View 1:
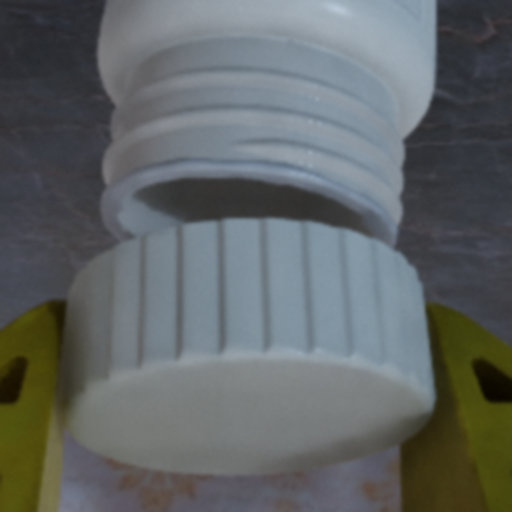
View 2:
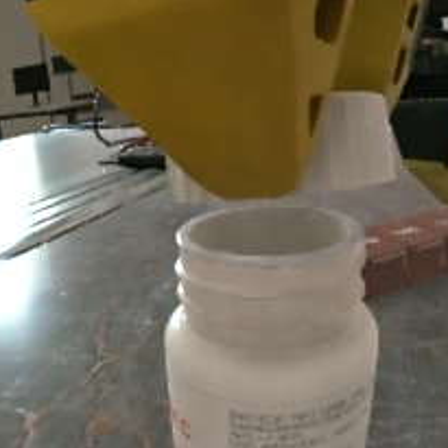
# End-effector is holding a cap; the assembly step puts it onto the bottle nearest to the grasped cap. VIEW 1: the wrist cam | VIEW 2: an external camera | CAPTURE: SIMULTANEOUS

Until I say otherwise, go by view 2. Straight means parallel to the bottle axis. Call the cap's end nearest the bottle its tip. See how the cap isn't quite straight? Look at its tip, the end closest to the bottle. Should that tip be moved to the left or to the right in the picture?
Left
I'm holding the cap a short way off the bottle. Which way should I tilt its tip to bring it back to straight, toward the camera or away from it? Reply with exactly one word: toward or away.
away
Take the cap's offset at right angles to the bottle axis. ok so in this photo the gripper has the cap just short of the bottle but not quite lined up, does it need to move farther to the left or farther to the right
farther to the left
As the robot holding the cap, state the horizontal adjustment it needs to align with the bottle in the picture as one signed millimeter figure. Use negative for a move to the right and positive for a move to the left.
+2.8 mm
